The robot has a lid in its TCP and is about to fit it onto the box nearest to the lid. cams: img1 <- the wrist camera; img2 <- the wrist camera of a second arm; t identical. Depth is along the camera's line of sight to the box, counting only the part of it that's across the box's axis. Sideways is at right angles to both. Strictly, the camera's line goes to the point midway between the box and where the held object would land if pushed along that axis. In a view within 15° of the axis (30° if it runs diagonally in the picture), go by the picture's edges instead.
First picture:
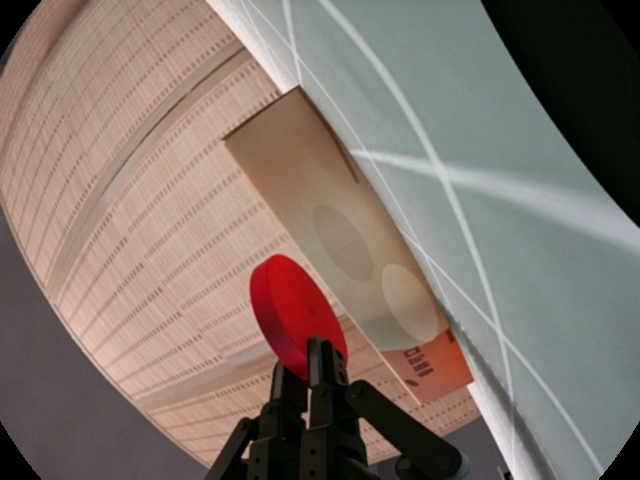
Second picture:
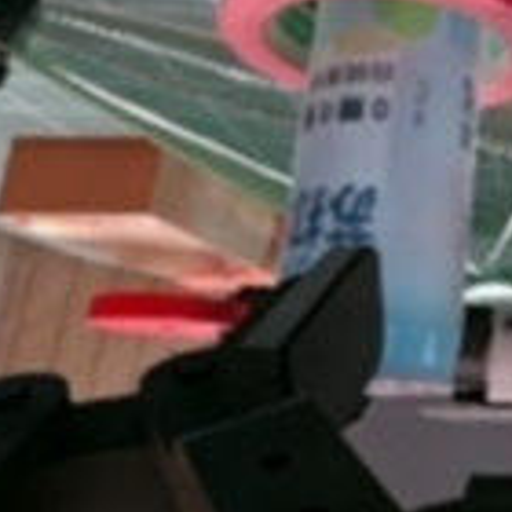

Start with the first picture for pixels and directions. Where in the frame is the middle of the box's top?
(343, 283)
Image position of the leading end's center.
(312, 311)
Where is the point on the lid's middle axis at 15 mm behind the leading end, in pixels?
(295, 320)
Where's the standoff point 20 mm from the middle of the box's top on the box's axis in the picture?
(320, 297)
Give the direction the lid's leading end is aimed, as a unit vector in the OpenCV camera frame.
[0.82, -0.54, -0.18]
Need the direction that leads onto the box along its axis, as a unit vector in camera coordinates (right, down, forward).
[0.82, -0.54, -0.17]
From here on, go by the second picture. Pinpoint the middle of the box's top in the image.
(172, 259)
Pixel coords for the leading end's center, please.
(175, 304)
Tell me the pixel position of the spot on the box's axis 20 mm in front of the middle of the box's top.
(165, 289)
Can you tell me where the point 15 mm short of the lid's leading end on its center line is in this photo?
(170, 328)
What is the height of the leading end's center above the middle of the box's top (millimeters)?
29.1 mm
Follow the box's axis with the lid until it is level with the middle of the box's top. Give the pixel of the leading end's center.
(184, 260)
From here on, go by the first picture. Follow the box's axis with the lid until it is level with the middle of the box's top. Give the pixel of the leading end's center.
(347, 291)
